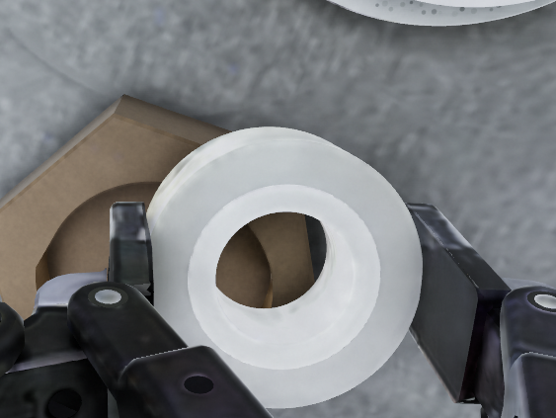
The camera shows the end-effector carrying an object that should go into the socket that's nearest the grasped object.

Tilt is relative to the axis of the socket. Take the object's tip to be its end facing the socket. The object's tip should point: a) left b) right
b
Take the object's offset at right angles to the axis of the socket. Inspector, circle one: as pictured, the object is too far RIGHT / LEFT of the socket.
Right
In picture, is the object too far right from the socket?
Yes
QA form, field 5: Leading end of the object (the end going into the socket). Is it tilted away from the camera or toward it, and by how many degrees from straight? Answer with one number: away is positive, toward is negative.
11°
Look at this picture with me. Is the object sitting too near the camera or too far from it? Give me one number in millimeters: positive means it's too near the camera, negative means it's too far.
+17.9 mm
